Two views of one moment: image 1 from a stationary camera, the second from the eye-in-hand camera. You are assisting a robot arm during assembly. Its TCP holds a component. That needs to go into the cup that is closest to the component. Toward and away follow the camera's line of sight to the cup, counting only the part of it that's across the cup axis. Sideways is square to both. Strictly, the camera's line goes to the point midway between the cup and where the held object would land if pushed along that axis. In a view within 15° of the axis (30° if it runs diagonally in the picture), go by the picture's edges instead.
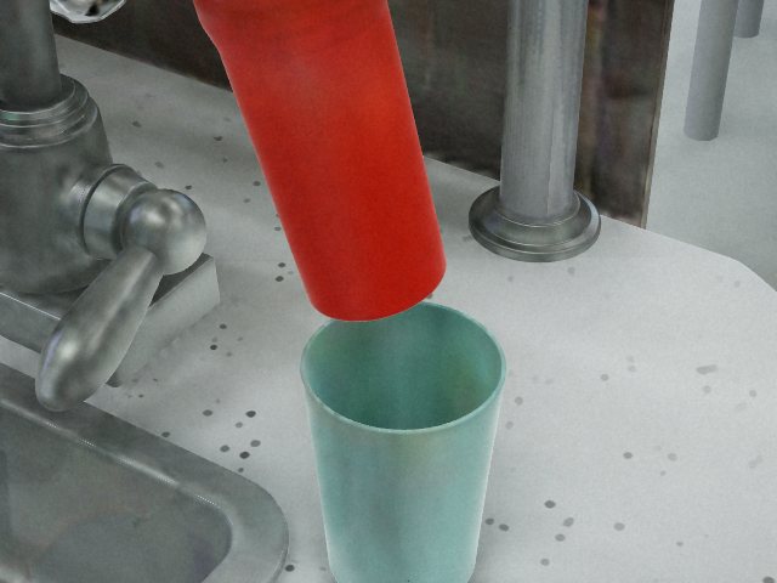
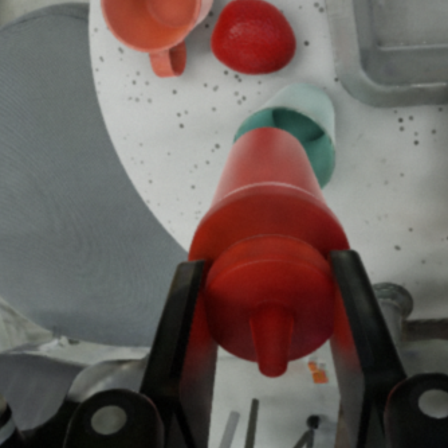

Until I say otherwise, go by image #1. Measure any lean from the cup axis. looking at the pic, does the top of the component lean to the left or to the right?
left
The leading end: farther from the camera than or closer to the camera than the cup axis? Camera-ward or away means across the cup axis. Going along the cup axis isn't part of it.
closer
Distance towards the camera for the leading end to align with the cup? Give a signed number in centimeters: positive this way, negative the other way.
-0.74
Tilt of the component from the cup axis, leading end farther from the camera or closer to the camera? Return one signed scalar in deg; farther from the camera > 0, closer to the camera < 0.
-4
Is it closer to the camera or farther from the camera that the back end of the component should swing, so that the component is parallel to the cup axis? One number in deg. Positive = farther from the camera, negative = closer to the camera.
-4
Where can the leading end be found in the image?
[378, 282]
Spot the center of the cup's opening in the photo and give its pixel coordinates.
[403, 362]
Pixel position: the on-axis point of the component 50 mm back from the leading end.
[318, 78]
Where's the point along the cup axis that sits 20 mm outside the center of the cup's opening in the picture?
[403, 294]
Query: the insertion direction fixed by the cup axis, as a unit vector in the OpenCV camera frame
[0.00, 0.80, 0.61]
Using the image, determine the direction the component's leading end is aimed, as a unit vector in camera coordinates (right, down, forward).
[0.24, 0.81, 0.54]
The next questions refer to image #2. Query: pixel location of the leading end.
[267, 165]
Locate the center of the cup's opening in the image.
[282, 157]
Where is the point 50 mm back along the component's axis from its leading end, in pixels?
[268, 224]
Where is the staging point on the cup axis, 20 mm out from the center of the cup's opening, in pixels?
[274, 176]
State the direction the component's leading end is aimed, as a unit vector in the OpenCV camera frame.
[-0.03, -0.41, 0.91]
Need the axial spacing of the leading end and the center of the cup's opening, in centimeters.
2.90 cm
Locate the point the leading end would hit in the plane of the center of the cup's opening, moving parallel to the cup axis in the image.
[280, 138]
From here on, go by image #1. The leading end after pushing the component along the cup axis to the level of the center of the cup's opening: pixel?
[379, 383]
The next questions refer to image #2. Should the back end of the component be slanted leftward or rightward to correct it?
It should be slanted leftward.
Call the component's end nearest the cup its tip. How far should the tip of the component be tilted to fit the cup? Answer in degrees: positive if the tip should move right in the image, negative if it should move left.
+9°
